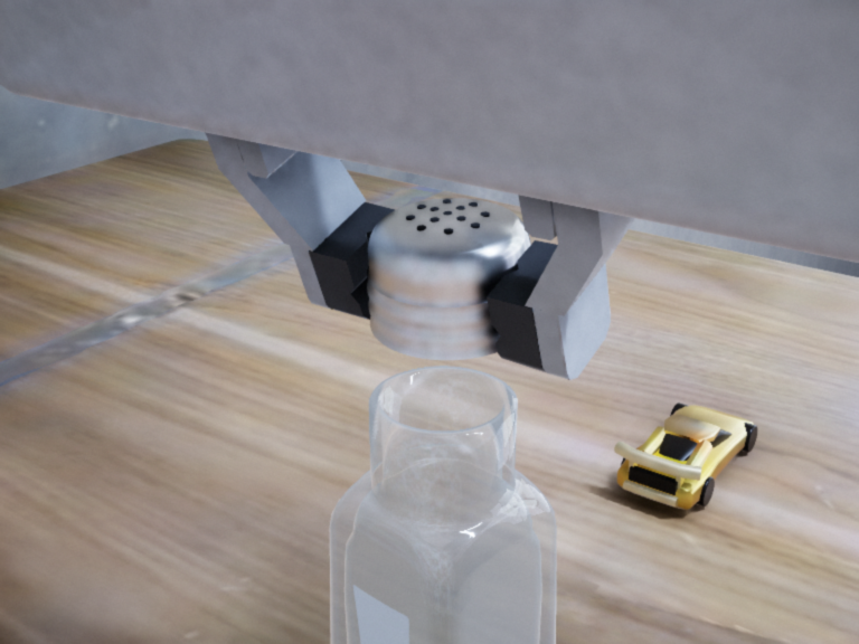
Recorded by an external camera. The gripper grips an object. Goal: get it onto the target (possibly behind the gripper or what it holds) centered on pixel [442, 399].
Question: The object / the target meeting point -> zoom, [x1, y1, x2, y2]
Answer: [170, 160, 590, 580]
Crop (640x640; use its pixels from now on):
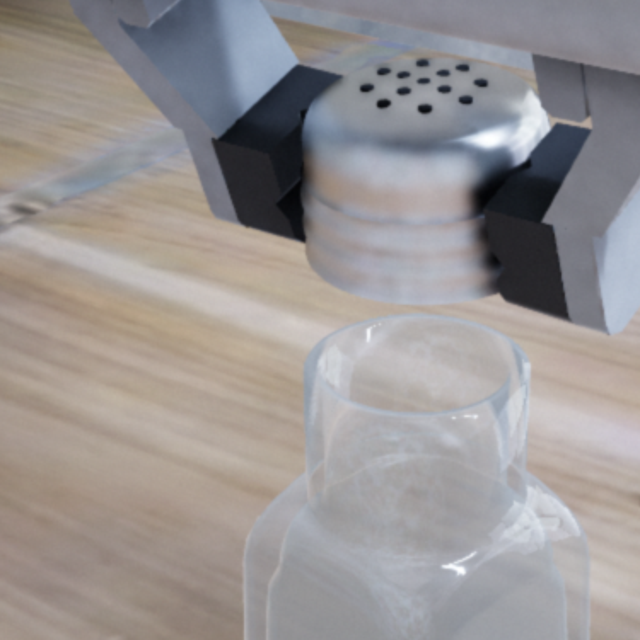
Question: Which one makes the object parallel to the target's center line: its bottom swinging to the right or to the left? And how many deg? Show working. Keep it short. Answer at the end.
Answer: Bottom at (430, 240)
20 mm back along its center line: (424, 99)
If it were straight, that would be at (430, 95)
The difference has a component of 6.1 px to the left
At about 8.04 px/mm, that's 6.1 / 8.04 = 0.8 mm
Its rear end leans asin(0.8 / 20) = 2° that way, so its bottom points to the right
=> 2° left
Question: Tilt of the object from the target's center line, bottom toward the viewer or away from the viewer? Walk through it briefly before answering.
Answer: If it were straight, the object would be seen about 66° from end-on
It's seen about 61° from end-on
Its rear end leans 66 - 61 = 5° toward the viewer, so its bottom points away from the viewer
=> away
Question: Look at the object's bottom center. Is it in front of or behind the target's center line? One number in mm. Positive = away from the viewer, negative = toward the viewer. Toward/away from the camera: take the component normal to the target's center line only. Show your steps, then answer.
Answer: Bottom at (430, 240), target at (415, 365)
Gap along the axis ≈ 16.6 mm
Pushed straight on, it lands at (430, 353)
Its miss has a component of 12.1 px away from the viewer
Scale that way ≈ 3.58 px/mm
Offset = 12.1 / 3.58 = 3.4 mm
=> 3.4
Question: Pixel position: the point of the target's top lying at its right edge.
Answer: (530, 365)
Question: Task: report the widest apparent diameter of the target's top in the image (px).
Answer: 226
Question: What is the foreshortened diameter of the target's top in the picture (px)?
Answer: 109
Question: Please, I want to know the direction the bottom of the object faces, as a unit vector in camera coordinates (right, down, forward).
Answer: [0.05, 0.88, 0.48]
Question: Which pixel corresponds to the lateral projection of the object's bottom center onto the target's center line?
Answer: (415, 251)
